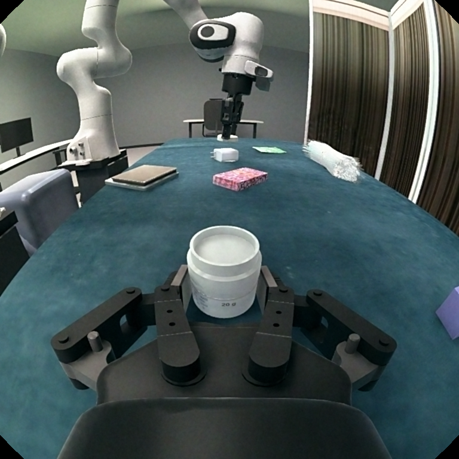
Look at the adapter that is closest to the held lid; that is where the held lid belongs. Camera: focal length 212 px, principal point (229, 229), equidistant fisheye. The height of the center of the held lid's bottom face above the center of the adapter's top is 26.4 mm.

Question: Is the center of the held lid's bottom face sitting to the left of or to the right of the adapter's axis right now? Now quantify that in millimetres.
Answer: Hard to tell from this view: somewhere between 5.0 mm left and 7.0 mm right. I'd look again from closer, or from another side.
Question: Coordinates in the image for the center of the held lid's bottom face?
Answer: (227, 140)
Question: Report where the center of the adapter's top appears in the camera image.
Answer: (226, 149)
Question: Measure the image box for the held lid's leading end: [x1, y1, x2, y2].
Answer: [217, 138, 237, 142]
